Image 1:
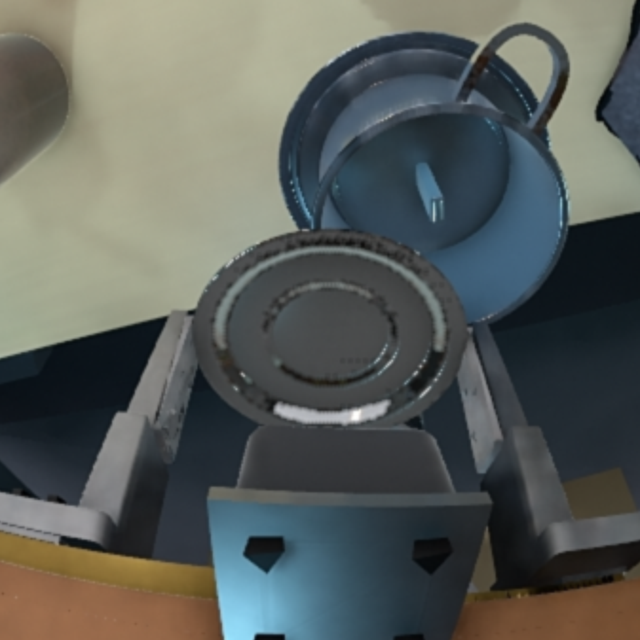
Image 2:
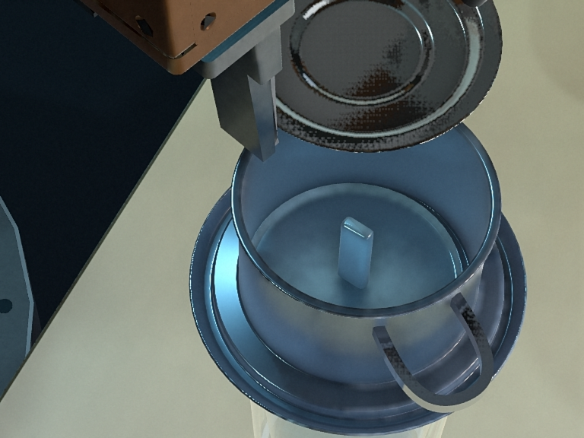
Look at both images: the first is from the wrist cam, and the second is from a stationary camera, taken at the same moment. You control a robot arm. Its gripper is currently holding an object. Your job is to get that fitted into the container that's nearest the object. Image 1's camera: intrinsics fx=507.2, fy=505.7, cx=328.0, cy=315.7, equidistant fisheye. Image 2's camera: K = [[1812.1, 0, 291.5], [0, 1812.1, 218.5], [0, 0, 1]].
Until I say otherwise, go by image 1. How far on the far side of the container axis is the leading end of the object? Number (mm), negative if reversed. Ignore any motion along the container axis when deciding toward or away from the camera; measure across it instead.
22.1

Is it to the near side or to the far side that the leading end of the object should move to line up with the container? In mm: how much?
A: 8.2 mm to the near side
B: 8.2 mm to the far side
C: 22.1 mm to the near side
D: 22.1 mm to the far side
C

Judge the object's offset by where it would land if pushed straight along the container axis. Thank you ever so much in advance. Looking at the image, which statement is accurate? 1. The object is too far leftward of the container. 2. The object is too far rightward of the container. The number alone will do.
1

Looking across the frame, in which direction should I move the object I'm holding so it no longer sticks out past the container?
To the right.

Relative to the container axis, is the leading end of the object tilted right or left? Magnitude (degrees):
0°

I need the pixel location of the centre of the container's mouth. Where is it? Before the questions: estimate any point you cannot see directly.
(445, 233)

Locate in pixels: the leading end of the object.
(329, 334)

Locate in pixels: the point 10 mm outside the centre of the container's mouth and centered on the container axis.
(452, 253)

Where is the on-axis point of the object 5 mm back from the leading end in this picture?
(329, 346)

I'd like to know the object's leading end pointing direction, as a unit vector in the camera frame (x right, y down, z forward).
[0.01, -0.61, 0.79]

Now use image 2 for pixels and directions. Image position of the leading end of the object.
(361, 50)

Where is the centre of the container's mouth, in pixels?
(366, 196)

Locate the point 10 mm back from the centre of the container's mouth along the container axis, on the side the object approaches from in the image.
(368, 176)

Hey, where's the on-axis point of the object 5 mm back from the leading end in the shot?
(361, 39)

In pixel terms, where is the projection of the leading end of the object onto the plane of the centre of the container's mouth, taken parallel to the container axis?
(359, 66)

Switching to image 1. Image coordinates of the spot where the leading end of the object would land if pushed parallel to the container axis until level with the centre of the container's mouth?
(329, 318)
